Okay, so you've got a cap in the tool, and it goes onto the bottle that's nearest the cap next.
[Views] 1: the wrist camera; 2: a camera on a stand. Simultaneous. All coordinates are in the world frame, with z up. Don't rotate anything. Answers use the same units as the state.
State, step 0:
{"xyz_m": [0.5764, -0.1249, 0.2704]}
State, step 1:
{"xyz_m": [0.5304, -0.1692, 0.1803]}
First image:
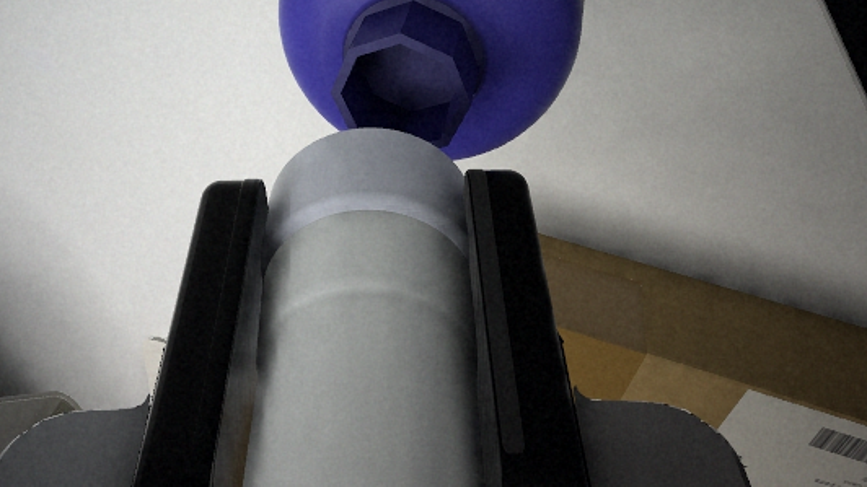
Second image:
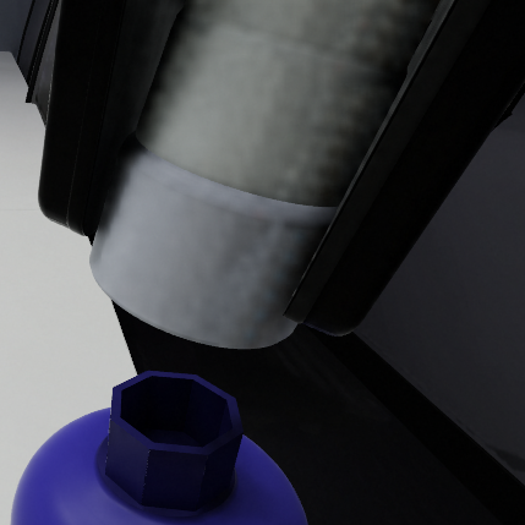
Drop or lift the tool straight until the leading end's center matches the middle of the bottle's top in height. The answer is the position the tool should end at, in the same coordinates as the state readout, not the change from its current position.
[0.5304, -0.1692, 0.1590]

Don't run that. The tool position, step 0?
[0.5764, -0.1249, 0.2704]
